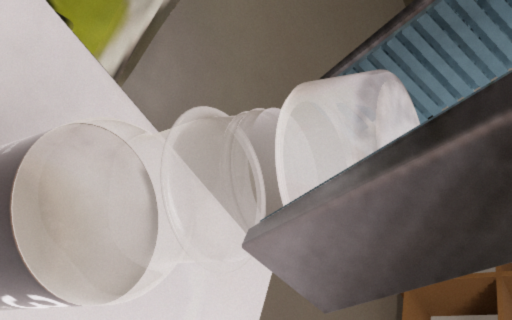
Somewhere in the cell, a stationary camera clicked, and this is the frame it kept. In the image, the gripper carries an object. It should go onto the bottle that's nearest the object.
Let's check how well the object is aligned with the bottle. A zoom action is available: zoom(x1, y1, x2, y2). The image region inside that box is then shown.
zoom(130, 20, 430, 320)
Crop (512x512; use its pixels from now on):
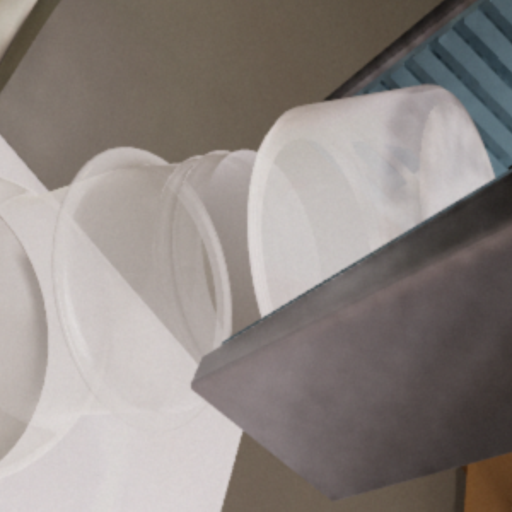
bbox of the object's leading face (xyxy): [243, 109, 386, 421]
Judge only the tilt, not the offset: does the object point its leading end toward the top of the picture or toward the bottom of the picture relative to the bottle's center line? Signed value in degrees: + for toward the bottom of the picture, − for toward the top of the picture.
-1
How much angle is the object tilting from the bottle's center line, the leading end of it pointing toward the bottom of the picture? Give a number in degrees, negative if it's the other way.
-1
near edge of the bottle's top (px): (180, 281)
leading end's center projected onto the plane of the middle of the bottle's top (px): (263, 273)
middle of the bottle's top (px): (249, 268)
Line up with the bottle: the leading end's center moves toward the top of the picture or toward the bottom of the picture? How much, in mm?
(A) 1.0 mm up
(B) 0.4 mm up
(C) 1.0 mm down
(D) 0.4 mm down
A
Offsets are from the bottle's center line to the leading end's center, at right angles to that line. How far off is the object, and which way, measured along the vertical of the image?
1.0 mm toward the bottom
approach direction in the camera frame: [-0.83, 0.18, 0.52]
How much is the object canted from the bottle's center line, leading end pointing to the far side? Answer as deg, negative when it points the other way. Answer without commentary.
0
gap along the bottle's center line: 9.6 mm
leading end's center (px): (324, 262)
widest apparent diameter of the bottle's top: 243 px
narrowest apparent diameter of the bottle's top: 123 px
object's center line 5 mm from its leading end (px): (358, 257)
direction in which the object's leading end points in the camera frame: [-0.84, 0.15, 0.52]
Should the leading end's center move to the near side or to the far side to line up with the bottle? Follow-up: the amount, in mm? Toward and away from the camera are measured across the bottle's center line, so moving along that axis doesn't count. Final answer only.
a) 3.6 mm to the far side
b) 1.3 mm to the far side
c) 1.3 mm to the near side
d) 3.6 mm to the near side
d
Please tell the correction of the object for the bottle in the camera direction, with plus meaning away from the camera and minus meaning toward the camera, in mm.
-3.6 mm
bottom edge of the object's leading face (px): (350, 418)
